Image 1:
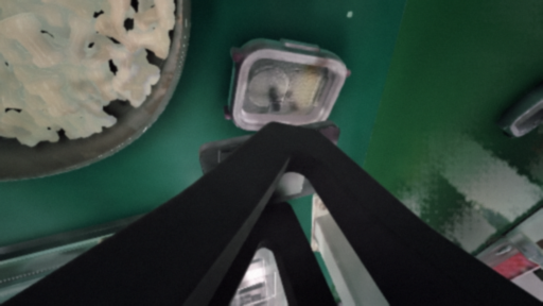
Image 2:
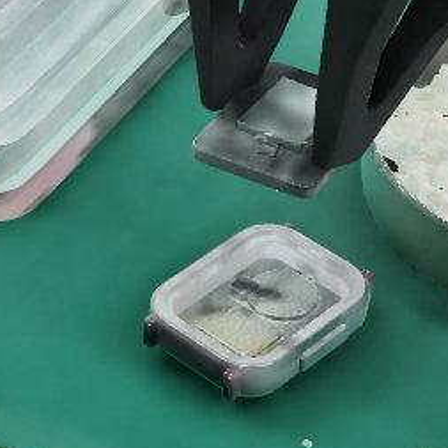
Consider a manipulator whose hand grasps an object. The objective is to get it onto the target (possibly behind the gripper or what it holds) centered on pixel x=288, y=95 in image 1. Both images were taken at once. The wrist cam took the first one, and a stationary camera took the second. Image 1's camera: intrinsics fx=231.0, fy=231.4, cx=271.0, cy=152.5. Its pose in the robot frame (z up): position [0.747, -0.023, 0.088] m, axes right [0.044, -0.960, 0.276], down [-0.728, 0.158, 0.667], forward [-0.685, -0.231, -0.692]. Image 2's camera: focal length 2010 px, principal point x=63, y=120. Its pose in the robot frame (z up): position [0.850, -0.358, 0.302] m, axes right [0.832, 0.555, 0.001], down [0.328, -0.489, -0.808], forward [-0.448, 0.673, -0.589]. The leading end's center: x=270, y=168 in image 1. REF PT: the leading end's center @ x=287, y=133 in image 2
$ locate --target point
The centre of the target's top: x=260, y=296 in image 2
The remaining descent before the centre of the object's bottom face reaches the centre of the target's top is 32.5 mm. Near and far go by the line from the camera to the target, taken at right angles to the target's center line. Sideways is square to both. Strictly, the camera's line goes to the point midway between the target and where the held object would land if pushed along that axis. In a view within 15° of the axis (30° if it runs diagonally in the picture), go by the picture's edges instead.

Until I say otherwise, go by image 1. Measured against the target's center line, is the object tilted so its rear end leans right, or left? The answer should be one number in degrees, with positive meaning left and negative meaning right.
-1

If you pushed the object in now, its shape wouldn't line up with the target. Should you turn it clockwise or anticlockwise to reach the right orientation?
Turn it clockwise.

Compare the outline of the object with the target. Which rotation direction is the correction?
Clockwise

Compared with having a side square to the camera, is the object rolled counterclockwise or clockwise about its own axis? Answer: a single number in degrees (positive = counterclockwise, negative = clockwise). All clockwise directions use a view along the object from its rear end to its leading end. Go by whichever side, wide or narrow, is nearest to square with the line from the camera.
-15
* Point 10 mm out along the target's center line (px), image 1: x=297, y=108
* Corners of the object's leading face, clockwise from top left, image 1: x=195, y=143, x=336, y=117, x=320, y=184, x=215, y=210
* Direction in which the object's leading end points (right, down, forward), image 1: [-0.29, -0.66, 0.69]
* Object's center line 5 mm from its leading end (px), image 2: x=289, y=115
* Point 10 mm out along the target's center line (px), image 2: x=263, y=261
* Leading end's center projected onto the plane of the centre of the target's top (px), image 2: x=278, y=248
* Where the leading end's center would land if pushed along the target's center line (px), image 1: x=248, y=110
